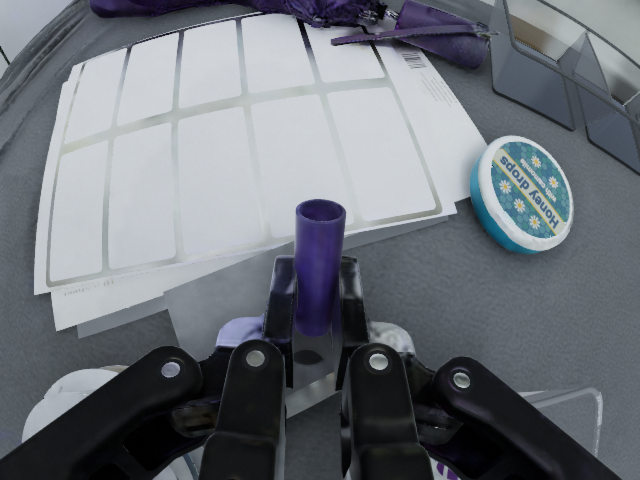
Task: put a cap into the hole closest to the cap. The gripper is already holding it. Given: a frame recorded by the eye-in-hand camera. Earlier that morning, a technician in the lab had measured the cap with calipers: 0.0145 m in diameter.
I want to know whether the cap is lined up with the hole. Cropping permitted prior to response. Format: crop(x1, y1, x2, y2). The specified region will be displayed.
crop(140, 170, 390, 420)
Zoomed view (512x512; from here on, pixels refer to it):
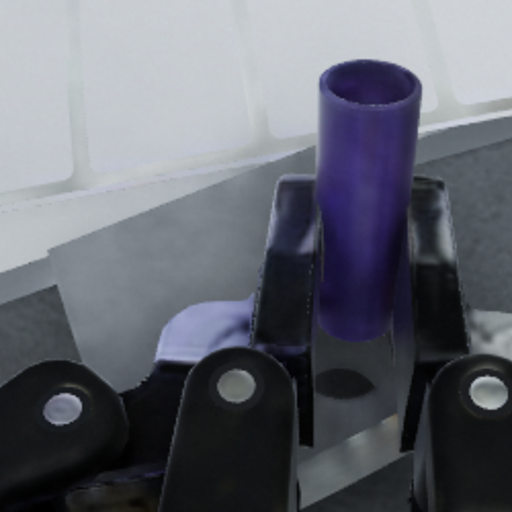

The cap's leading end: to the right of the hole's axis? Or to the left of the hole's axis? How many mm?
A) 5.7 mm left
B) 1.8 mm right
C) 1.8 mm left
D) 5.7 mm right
B

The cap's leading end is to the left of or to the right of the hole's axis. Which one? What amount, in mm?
1.8 mm right
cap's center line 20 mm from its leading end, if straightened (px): (360, 249)
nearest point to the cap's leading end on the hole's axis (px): (342, 346)
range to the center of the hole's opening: 11.8 cm
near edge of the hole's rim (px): (339, 399)
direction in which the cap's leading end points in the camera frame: [-0.06, 0.83, 0.55]
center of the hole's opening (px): (342, 353)

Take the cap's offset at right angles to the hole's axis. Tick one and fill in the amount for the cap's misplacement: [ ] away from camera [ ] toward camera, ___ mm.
Away from camera, 6.9 mm

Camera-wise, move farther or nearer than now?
Nearer
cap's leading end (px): (355, 311)

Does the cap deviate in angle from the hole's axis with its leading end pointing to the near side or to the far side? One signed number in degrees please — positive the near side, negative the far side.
14

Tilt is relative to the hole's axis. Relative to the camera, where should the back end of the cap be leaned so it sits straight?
Toward the camera
